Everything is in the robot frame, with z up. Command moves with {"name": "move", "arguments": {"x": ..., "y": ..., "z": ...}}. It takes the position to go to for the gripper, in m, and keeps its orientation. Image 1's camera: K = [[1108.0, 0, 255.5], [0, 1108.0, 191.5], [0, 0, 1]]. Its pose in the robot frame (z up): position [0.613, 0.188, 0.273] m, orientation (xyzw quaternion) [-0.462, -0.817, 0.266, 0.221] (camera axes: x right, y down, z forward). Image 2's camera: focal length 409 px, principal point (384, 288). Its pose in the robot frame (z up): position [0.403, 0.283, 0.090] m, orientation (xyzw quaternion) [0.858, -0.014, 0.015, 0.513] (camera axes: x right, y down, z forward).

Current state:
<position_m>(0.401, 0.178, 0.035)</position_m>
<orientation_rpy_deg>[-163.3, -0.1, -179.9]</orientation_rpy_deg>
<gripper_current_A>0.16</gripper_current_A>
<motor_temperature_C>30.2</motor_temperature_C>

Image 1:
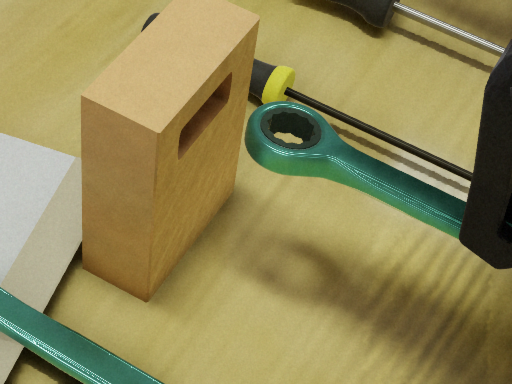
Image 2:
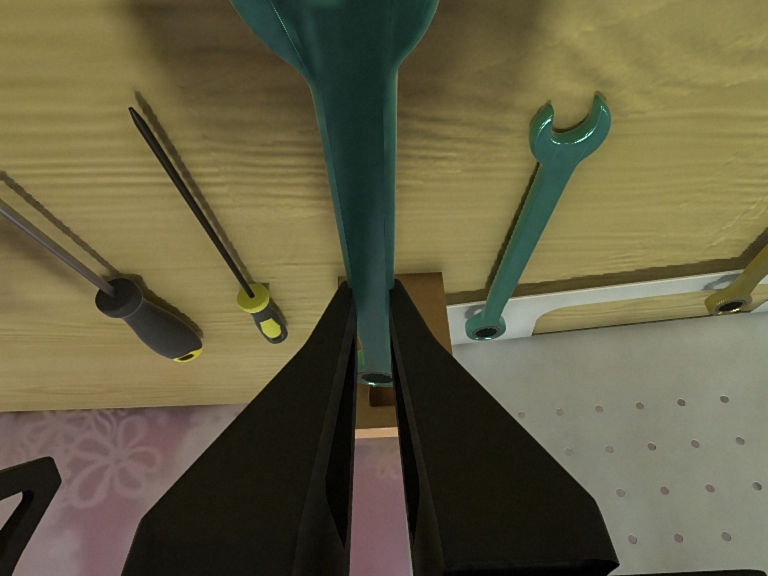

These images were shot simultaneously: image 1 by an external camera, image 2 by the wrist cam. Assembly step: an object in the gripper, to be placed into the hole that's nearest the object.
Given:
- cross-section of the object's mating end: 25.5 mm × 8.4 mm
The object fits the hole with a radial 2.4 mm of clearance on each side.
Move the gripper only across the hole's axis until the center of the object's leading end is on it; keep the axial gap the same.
{"name": "move", "arguments": {"x": 0.411, "y": 0.178, "z": 0.039}}
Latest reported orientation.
[-163.3, -0.1, -179.9]
